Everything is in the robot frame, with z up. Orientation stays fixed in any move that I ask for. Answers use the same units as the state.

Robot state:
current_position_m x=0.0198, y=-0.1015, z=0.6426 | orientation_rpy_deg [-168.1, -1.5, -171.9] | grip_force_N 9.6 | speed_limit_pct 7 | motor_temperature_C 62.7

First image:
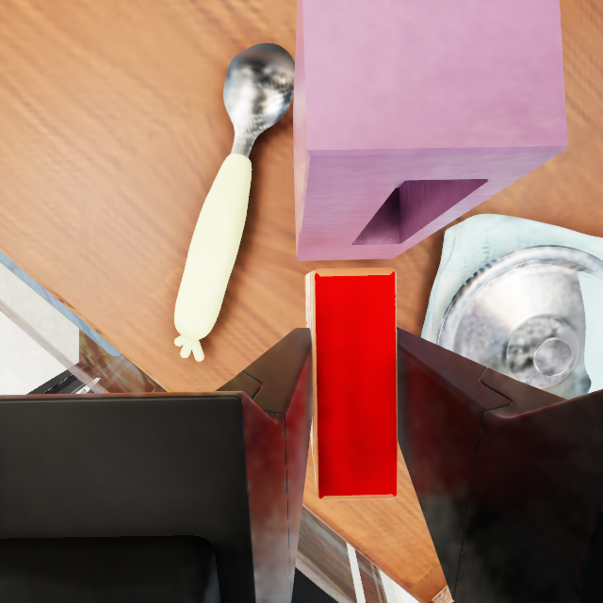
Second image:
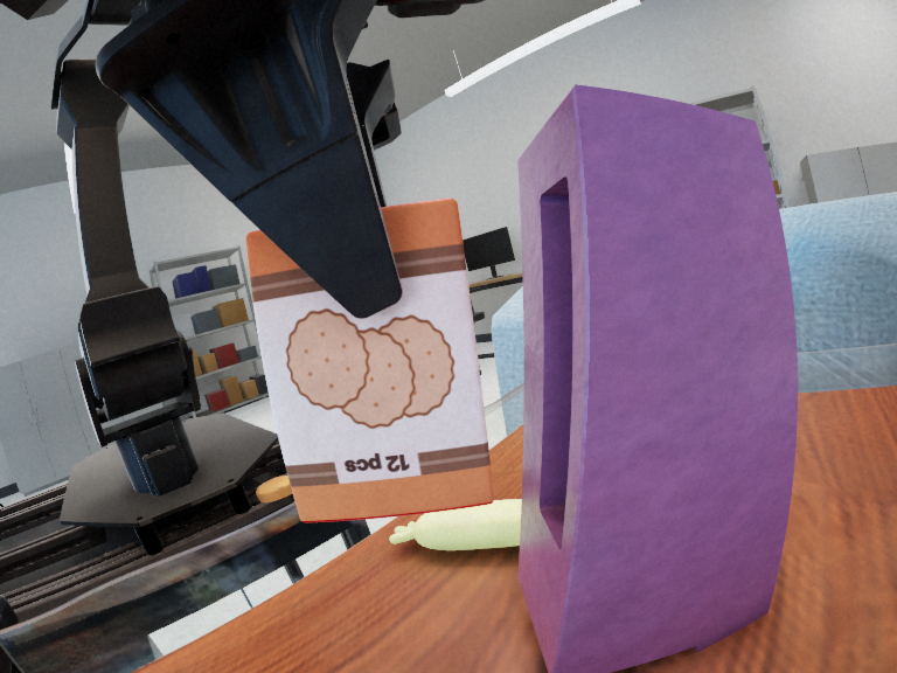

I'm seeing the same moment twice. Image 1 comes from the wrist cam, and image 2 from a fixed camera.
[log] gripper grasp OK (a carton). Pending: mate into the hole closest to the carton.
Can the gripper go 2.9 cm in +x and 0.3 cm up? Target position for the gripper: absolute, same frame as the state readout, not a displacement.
x=0.0488, y=-0.1015, z=0.6456
